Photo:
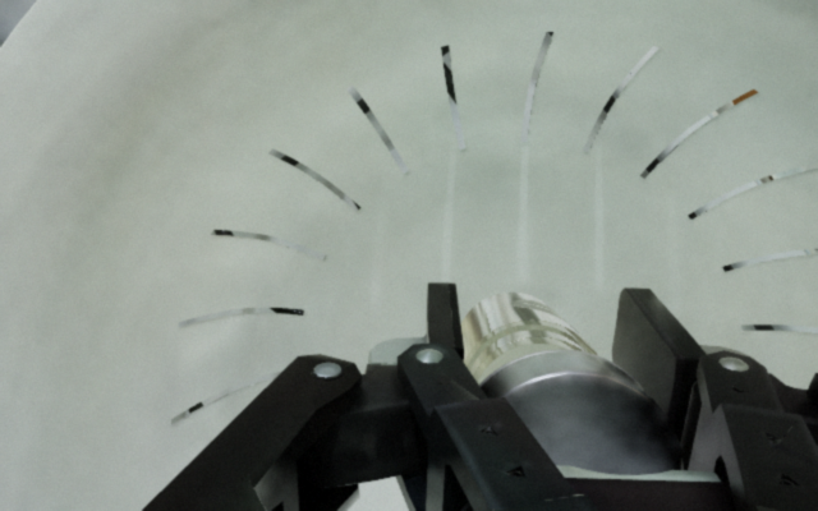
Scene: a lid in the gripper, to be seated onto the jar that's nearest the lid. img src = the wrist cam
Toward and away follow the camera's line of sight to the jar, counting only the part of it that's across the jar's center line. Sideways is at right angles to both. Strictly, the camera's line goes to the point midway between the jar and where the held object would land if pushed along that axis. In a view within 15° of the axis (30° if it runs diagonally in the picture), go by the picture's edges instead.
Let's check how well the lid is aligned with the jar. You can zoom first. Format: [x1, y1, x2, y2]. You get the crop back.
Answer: [380, 151, 740, 511]
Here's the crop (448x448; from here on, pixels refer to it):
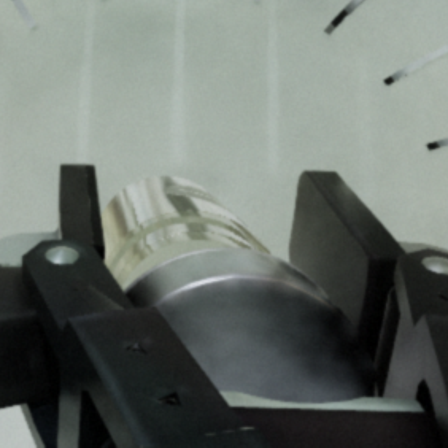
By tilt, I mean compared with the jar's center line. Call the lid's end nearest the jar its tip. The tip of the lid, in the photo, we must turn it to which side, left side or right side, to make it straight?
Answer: right
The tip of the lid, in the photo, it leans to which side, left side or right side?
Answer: left
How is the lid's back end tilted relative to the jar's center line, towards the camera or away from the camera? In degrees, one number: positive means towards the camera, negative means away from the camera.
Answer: -7
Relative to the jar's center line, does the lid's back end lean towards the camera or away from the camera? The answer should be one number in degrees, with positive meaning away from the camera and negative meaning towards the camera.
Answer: 7
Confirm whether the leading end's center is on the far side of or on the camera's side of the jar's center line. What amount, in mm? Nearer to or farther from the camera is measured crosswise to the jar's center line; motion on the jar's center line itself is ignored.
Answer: camera's side, 0.6 mm
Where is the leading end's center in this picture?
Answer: [219, 370]
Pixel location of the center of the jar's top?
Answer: [198, 323]
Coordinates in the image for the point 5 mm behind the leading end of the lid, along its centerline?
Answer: [226, 384]
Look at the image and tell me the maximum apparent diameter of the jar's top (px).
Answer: 187 px
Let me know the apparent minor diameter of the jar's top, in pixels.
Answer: 180 px
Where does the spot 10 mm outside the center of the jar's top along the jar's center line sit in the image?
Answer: [204, 337]
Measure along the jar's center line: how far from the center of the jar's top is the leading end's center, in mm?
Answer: 30.5 mm
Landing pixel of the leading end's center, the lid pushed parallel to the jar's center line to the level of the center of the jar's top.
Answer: [197, 320]
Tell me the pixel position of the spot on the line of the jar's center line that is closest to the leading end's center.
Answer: [220, 373]
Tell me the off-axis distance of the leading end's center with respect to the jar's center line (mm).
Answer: 0.6 mm
